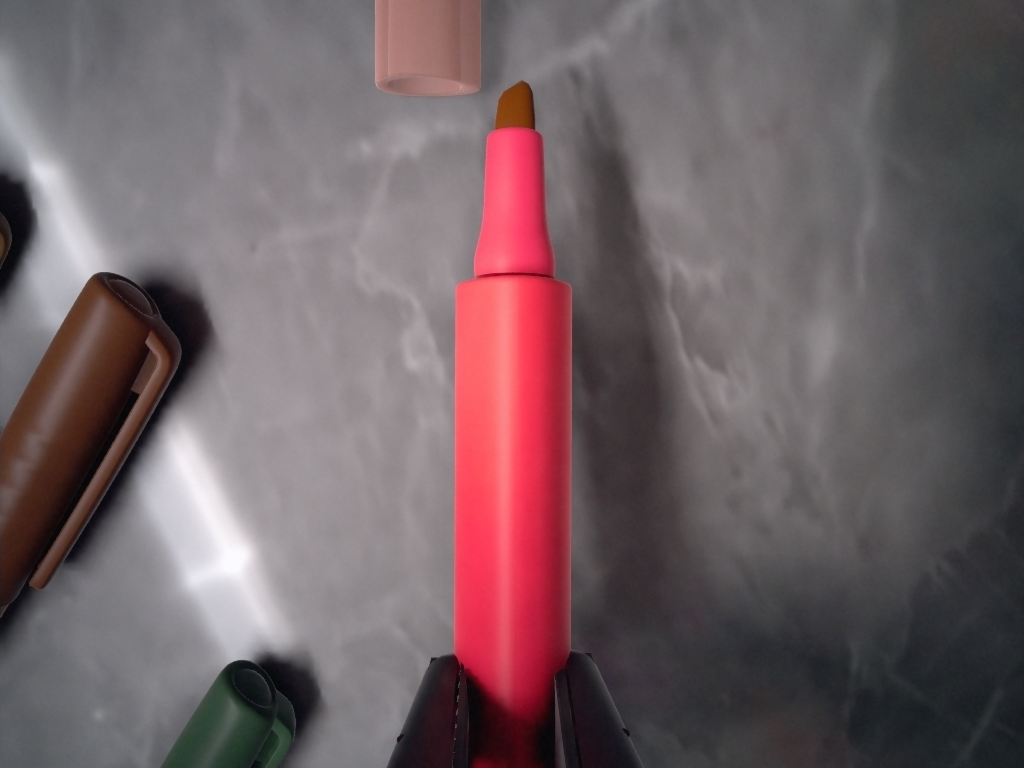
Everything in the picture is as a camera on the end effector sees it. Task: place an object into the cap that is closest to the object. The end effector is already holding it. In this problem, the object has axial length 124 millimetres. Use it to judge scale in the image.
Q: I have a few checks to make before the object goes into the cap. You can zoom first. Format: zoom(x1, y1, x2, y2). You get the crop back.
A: zoom(320, 0, 800, 480)
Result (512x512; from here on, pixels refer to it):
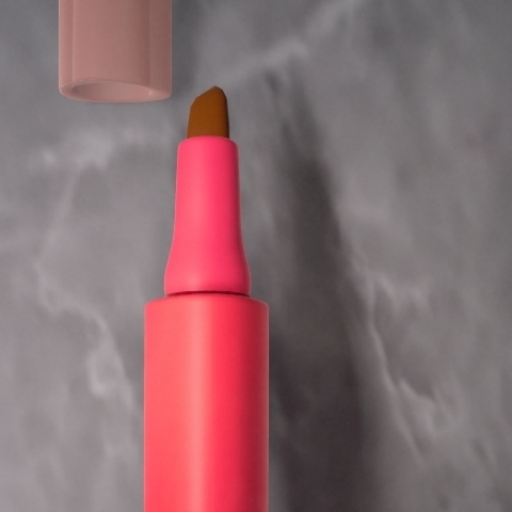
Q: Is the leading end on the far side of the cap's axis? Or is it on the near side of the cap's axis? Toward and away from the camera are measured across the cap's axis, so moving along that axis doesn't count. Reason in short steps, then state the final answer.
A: Leading end at (212, 86), cap at (111, 92)
Gap along the axis ≈ 1.7 mm
Pushed straight in, it lands at (212, 70)
Its miss has a component of 24.9 px to the near side
Scale that way ≈ 1.74 px/mm
Offset = 24.9 / 1.74 = 14.3 mm
=> near side
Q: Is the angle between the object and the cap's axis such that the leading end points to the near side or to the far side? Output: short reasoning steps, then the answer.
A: If it were straight, the object would be seen about 78° from end-on
It's seen about 68° from end-on
Its back end leans 78 - 68 = 10° to the near side, so its leading end points to the far side
=> far side
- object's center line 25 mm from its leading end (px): (211, 291)
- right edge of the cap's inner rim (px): (150, 93)
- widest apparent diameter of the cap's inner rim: 77 px
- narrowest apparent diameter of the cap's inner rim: 16 px
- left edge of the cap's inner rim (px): (72, 91)
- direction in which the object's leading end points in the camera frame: [0.00, -1.00, -0.01]
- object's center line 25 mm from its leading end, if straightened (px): (207, 293)
